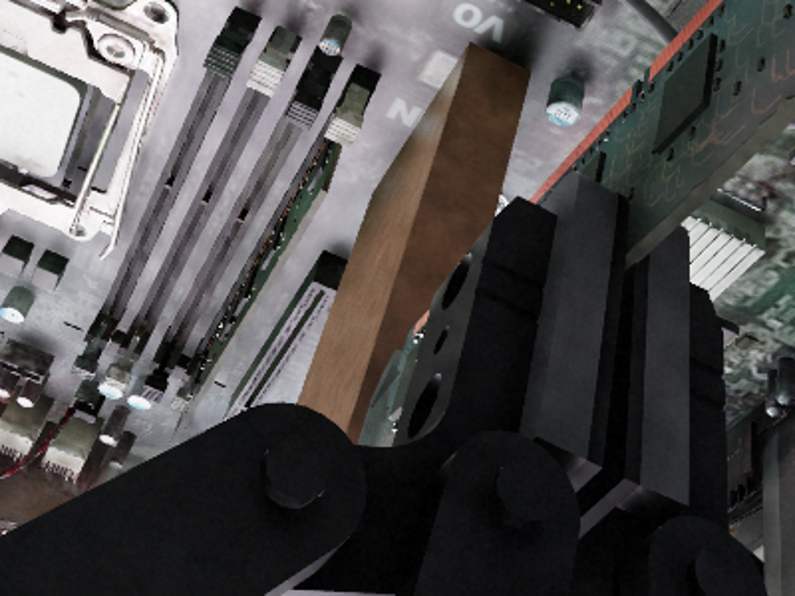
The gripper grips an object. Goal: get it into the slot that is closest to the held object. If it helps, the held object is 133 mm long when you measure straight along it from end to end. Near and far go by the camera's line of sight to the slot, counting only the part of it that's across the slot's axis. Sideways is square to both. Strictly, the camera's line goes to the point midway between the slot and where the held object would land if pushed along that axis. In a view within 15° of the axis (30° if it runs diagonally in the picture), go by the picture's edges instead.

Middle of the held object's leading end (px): (387, 416)
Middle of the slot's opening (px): (373, 451)
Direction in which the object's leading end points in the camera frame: [-0.46, 0.59, 0.66]
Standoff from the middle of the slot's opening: 12.8 mm
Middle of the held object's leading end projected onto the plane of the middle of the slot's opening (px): (357, 451)

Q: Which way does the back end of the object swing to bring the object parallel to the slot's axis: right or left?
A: Left

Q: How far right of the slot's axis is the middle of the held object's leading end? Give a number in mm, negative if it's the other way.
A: -1.8

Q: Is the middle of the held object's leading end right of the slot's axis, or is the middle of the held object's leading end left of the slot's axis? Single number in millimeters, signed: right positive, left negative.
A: -1.8

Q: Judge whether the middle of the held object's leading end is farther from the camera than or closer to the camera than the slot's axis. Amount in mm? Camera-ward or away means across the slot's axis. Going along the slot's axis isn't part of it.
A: 1.9 mm closer

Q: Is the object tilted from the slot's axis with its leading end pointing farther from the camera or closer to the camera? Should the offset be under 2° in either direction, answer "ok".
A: ok

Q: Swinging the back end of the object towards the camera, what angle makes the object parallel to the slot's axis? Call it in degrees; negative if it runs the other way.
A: -1
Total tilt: 3°
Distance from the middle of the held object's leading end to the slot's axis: 2.7 mm
